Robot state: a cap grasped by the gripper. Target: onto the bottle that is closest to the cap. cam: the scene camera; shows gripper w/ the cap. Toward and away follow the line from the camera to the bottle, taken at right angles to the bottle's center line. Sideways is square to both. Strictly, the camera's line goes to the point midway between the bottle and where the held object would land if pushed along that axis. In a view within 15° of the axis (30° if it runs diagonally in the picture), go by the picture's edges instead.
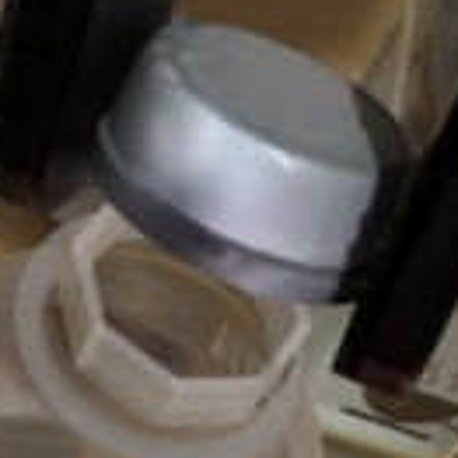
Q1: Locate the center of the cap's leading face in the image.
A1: (244, 209)
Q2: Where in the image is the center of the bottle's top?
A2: (196, 284)
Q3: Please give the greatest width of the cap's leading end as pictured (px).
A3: 322 px
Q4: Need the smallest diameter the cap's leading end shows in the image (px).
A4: 135 px
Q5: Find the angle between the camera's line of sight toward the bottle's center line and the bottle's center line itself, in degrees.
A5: 39°
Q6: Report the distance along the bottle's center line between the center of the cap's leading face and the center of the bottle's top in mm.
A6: 7.4 mm
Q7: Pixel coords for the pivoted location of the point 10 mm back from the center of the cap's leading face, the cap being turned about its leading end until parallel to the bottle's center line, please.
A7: (283, 137)
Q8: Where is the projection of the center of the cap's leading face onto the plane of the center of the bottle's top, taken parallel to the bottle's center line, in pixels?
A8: (219, 255)
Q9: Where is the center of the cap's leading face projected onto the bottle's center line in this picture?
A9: (220, 238)
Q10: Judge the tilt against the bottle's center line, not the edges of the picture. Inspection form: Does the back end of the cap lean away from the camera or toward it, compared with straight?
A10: The back end leans 23° away from the camera.
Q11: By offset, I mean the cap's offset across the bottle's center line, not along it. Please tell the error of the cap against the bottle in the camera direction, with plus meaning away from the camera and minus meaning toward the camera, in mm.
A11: +4.6 mm
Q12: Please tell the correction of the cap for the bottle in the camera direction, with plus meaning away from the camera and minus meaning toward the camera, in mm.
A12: -4.6 mm
